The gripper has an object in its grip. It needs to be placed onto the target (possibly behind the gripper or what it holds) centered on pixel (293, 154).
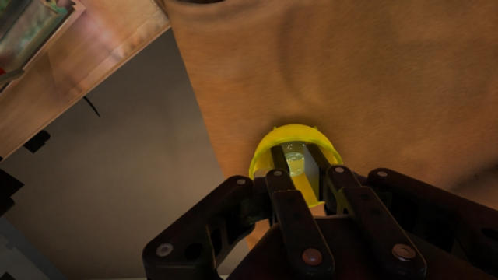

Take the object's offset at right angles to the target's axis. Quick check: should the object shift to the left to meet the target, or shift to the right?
It should shift to the right.
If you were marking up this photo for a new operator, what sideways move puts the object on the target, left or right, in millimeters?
Right, 1.5 mm
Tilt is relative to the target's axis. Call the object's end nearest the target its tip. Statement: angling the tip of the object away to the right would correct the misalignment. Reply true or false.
true
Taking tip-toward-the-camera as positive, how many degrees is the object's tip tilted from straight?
5 degrees
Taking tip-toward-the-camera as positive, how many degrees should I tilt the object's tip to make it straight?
-5 degrees
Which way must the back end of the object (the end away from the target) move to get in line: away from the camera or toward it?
Toward it
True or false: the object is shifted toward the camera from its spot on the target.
False
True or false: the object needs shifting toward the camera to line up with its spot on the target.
True
